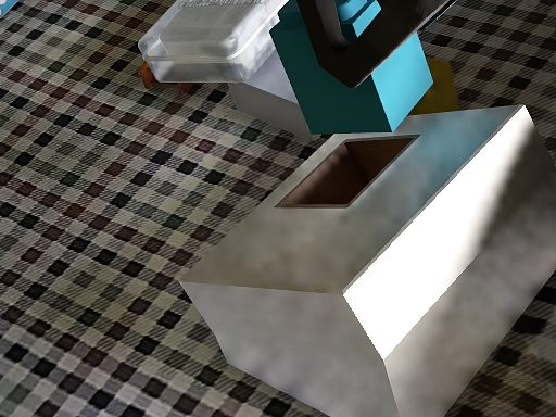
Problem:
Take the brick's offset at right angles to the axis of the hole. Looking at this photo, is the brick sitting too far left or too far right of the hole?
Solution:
It's sitting too far right.
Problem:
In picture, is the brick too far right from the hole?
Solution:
Yes
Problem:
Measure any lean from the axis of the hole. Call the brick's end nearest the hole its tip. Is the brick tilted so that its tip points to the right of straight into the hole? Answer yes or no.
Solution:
no
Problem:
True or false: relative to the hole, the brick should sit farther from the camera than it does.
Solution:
False
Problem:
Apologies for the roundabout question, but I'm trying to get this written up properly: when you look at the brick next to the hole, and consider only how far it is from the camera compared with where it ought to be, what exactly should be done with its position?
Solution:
Move it closer to the camera
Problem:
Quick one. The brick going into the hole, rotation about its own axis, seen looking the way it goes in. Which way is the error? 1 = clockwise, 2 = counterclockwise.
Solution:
2
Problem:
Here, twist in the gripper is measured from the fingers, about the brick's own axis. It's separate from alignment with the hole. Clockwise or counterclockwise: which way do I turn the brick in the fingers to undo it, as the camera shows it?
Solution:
clockwise
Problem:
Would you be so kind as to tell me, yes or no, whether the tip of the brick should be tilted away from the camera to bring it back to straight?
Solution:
No
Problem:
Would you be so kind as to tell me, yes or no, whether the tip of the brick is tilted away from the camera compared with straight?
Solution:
Yes
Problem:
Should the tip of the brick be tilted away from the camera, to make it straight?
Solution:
No
